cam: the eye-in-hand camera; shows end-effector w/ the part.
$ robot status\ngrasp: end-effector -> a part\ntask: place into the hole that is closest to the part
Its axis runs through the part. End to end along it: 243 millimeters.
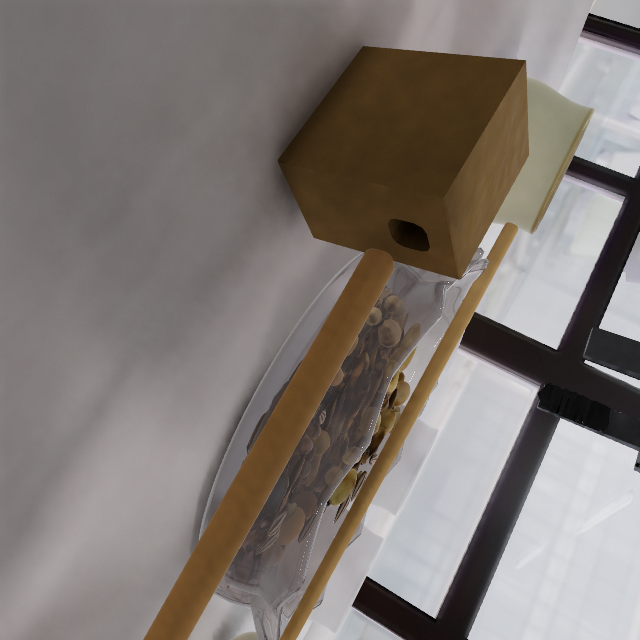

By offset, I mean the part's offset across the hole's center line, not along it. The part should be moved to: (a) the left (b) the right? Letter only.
b

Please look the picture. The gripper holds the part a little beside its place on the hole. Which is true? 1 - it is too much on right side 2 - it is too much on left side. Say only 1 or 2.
2

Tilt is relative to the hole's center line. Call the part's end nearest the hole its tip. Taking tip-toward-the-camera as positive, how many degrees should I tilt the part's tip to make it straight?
-2 degrees

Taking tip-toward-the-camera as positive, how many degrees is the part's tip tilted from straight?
2 degrees

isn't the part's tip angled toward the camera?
yes

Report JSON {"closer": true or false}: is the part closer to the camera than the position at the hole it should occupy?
{"closer": false}

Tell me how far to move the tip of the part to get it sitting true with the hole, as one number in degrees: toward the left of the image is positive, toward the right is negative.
-2°

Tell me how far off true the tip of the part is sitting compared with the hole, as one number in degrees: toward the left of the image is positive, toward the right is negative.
2°
